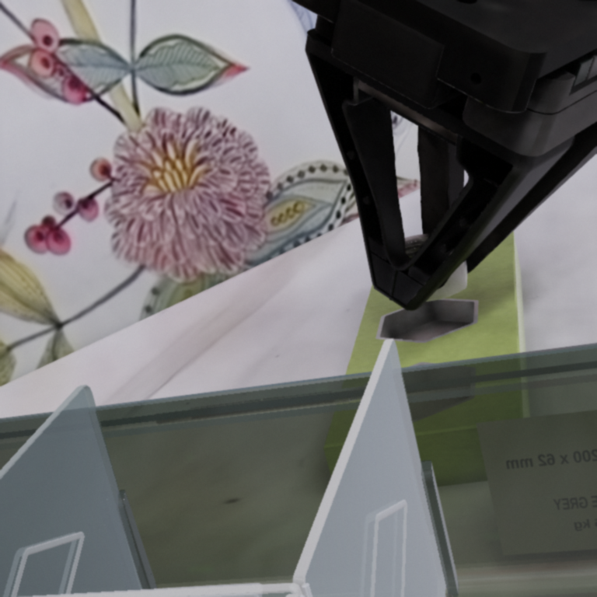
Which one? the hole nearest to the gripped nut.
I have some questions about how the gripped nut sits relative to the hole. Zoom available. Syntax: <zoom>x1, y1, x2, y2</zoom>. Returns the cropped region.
<zoom>320, 180, 530, 390</zoom>
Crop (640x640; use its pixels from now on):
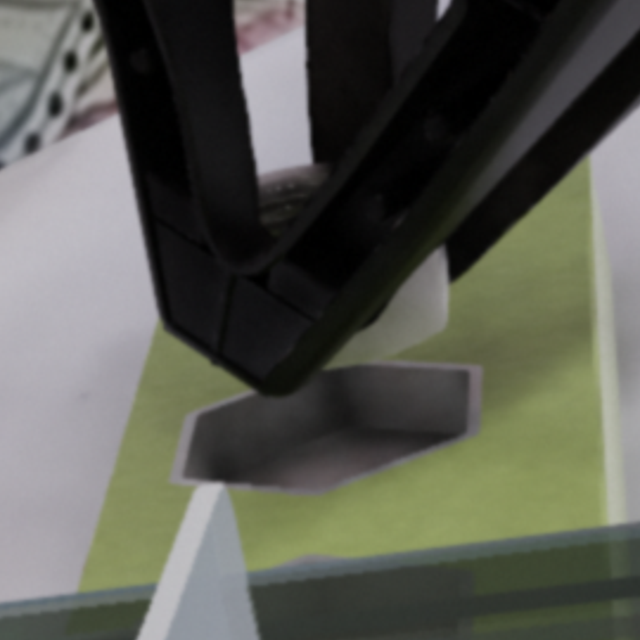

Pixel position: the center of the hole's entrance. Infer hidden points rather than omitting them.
(327, 423)

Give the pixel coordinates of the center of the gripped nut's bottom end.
(326, 321)

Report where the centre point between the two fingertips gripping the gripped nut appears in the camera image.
(317, 292)

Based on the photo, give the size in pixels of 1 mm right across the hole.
10.2

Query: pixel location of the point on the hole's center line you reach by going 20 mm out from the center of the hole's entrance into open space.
(285, 236)

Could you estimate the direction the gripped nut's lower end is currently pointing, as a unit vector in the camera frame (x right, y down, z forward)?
[0.15, 0.90, 0.40]

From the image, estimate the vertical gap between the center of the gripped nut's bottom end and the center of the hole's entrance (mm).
11.4

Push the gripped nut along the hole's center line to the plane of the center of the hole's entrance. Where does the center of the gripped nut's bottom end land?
(350, 427)

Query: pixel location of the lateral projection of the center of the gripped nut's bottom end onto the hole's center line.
(303, 317)

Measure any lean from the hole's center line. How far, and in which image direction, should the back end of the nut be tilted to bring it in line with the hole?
5.4° to the left

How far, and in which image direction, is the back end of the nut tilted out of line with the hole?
5.4° to the right

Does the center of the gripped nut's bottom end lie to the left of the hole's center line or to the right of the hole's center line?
right

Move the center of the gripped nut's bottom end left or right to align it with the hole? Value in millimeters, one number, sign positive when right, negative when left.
-2.1

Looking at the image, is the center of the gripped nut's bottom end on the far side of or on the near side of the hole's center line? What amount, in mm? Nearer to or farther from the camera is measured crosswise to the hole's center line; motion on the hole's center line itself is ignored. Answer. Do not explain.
2.3 mm to the near side

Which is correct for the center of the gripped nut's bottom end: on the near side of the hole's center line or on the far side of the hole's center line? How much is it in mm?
2.3 mm to the near side

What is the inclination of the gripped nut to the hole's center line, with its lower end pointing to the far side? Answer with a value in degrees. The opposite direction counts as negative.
+3.9

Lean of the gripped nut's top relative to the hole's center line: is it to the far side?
no

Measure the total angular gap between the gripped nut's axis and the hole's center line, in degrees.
6.6
